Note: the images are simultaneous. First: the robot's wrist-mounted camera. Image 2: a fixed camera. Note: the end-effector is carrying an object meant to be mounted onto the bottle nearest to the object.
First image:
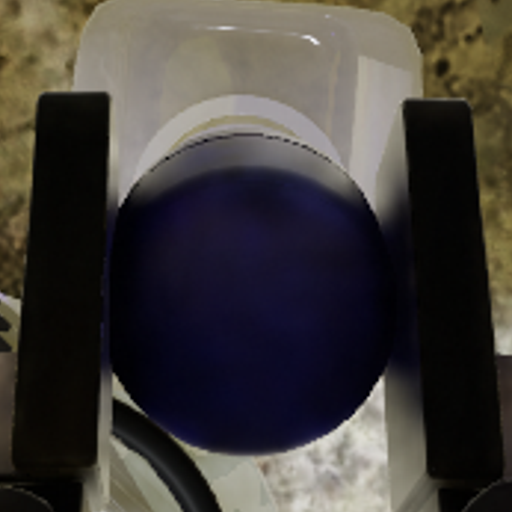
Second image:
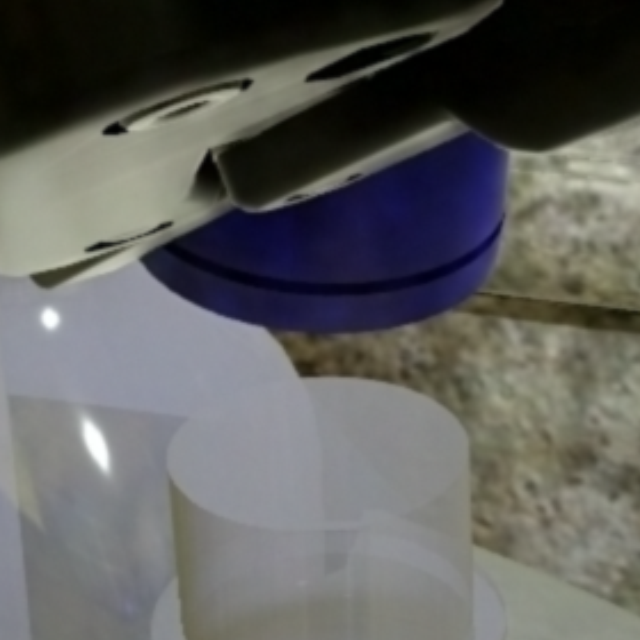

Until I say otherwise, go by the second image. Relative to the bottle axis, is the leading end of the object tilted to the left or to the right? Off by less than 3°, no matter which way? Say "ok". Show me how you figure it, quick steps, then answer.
Leading end at (313, 231)
10 mm back along its center line: (321, 124)
If it were straight, that would be at (309, 118)
The difference has a component of 12.3 px to the right
At about 12.42 px/mm, that's 12.3 / 12.42 = 1.0 mm
Its back end leans asin(1.0 / 10) = 6° that way, so its leading end points to the left
Answer: left
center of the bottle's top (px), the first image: (240, 224)
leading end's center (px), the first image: (244, 260)
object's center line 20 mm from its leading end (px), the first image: (249, 333)
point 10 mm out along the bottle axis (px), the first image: (241, 239)
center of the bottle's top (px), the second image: (317, 448)
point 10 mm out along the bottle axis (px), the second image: (313, 345)
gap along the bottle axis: 20.6 mm
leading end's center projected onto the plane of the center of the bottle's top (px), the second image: (322, 448)
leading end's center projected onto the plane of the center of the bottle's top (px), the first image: (242, 227)
